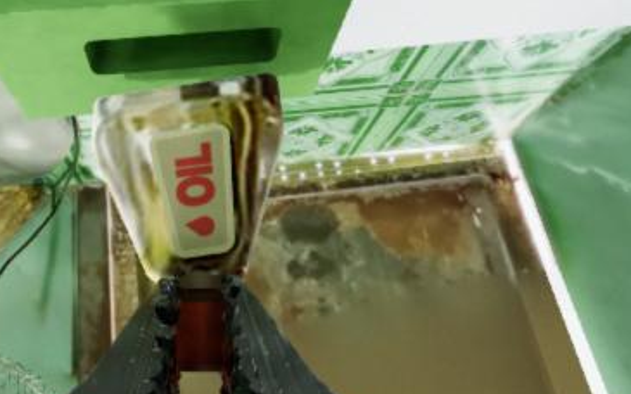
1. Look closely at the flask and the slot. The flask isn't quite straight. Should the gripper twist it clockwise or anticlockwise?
clockwise
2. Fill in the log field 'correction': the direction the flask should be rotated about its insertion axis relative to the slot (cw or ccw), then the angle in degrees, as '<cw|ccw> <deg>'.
cw 9
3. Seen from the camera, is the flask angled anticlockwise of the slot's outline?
Yes
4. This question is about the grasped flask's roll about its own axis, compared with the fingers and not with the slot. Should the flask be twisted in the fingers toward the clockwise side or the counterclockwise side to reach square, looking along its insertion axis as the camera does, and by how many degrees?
the clockwise side, 9 degrees
